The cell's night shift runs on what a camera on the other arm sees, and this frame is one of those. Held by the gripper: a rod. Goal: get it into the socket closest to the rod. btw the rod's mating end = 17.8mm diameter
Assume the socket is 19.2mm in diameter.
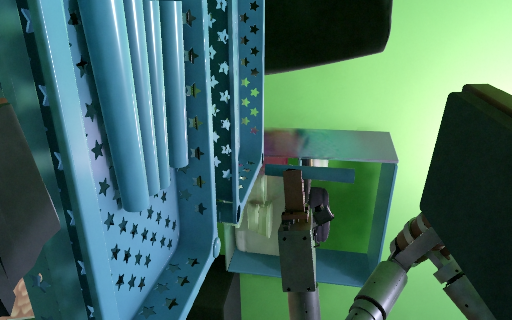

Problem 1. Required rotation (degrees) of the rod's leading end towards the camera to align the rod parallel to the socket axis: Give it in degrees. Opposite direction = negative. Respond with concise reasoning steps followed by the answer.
If it were straight, the rod would be seen about 82° from end-on
It's seen about 83° from end-on
Its tail end leans 83 - 82 = 1° away from the camera, so its leading end points towards the camera
=> -1

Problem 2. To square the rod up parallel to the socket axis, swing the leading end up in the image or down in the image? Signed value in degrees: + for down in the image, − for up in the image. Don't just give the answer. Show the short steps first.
Leading end at (264, 169)
50 mm back along its center line: (298, 171)
If it were straight, that would be at (298, 171)
The difference has a component of 0.1 px down in the image
At about 0.67 px/mm, that's 0.1 / 0.67 = 0.1 mm
Its tail end leans asin(0.1 / 50) = 0° that way
=> 0

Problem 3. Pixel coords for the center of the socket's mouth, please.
(262, 158)

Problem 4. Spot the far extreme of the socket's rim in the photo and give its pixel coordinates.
(263, 158)

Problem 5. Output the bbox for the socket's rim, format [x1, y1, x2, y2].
[261, 152, 263, 164]

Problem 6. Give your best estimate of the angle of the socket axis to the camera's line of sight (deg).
82 deg

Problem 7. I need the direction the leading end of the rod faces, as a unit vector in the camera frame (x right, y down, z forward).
[-0.99, -0.07, 0.15]

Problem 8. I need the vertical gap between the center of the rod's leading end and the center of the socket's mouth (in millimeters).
4.8 mm
